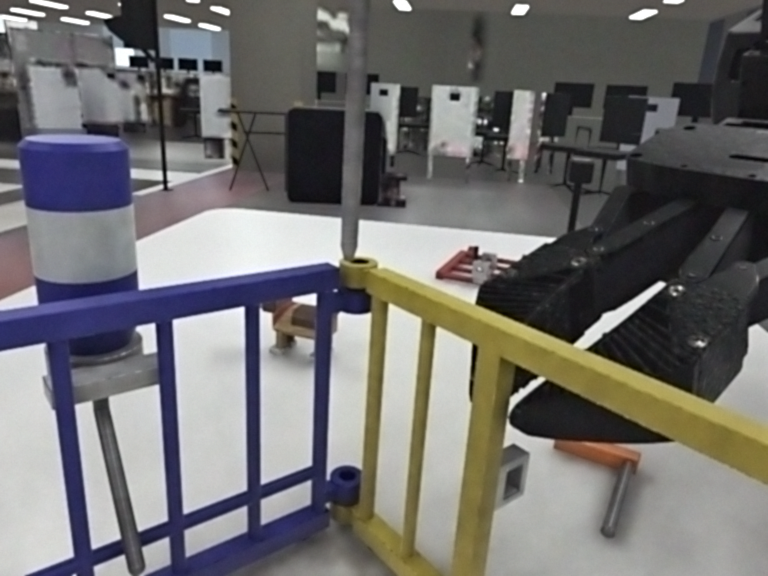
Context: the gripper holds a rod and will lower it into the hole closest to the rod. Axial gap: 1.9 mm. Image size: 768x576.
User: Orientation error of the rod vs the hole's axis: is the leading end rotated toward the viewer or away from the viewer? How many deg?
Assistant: away, 6°
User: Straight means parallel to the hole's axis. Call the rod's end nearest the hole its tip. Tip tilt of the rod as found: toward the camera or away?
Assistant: As found, the tip is tilted 6° away from the camera.
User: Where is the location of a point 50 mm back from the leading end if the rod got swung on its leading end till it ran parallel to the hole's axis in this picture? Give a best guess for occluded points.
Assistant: [355, 108]
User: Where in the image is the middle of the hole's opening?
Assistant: [358, 261]
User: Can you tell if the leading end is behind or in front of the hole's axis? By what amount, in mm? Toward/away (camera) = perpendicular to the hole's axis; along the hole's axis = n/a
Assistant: in front, 5.5 mm
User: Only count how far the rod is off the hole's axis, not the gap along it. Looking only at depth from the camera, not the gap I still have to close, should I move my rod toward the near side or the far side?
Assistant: Toward the far side.
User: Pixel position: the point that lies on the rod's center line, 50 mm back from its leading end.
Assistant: [355, 110]
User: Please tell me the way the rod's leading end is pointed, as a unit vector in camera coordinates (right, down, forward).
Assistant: [-0.07, 0.90, 0.42]
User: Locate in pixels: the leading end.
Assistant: [348, 259]
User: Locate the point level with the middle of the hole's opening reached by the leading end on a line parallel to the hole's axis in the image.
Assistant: [348, 265]
